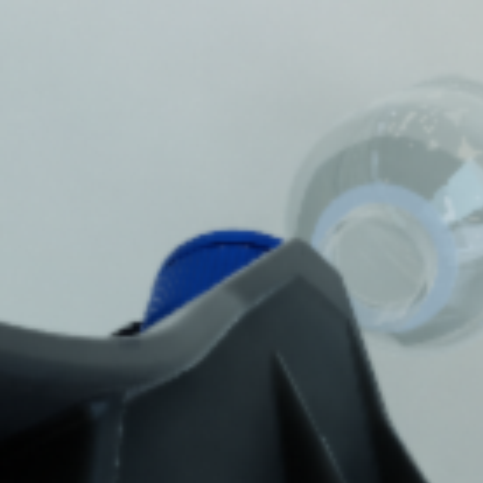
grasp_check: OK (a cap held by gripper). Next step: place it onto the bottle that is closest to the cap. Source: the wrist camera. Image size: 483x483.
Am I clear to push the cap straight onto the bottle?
Not yet. Swing the cap's back end 10° left and 24° up in the image, pivoting on its leading end. Move the cap 11.1 mm right and 6.8 mm down in the image. Then push it straight on.
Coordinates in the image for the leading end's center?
x=244, y=302
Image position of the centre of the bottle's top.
x=369, y=275
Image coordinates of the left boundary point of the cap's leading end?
x=155, y=304
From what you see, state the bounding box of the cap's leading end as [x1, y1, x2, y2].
[154, 228, 337, 369]
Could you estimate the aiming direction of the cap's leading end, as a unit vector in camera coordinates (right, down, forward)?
[0.11, -0.43, 0.90]
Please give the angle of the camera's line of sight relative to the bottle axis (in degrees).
21°
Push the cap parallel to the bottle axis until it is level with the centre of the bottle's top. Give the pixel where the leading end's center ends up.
x=316, y=237
